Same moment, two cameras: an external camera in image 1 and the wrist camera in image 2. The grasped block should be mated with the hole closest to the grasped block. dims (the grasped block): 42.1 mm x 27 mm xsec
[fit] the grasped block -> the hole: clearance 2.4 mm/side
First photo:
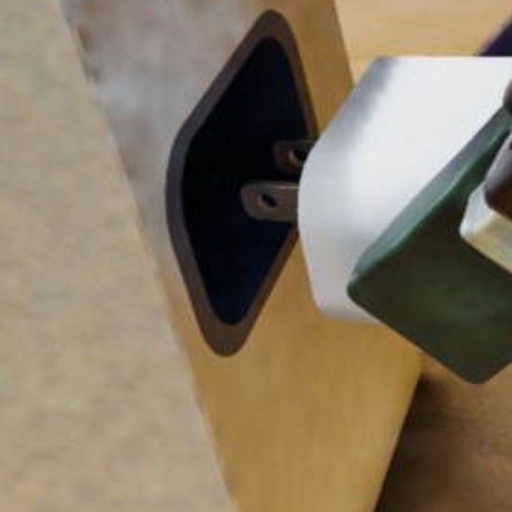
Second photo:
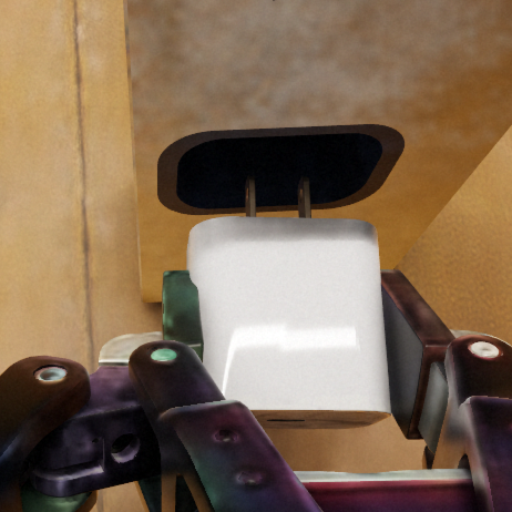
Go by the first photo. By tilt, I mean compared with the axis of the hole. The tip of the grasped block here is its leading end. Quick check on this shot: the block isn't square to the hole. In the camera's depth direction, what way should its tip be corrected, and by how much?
Toward the camera, 2°
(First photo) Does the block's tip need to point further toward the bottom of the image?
Yes
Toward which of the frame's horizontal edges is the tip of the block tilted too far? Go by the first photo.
Toward the top edge
